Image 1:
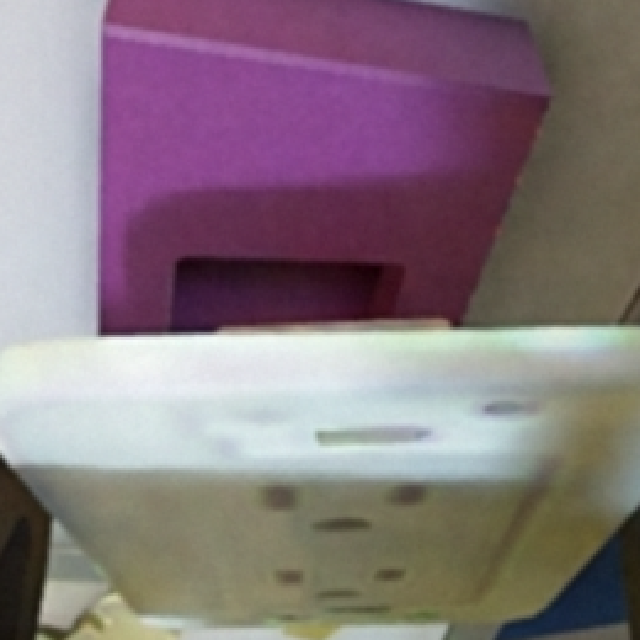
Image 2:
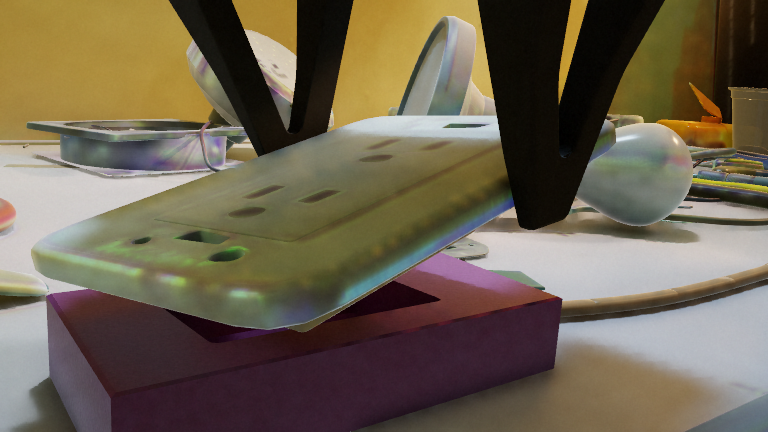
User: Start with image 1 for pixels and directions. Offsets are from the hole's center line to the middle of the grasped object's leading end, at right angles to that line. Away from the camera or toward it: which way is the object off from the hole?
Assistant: toward

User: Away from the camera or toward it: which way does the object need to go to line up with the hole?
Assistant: away

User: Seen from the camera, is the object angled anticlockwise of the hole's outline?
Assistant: Yes

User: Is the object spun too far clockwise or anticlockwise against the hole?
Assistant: anticlockwise

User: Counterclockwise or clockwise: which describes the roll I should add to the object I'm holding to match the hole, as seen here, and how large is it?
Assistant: Clockwise, 11°.

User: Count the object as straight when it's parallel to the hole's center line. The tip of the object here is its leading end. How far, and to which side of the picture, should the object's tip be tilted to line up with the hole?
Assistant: 3° to the left

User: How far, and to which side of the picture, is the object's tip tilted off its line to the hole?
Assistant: 3° to the right

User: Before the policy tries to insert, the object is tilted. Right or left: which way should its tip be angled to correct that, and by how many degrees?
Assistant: Left, 3 degrees

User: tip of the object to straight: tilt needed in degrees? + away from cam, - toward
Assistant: +14°

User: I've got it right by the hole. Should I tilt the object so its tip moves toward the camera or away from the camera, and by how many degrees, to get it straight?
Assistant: Tip away from the camera, 14°

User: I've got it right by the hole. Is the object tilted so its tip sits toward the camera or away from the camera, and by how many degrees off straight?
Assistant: Tip toward the camera, 14°

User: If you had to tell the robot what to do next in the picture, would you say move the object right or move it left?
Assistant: I'd say move it left.

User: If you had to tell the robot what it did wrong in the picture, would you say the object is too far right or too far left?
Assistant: I'd say it's too far right.

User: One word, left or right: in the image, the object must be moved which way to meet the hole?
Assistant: left
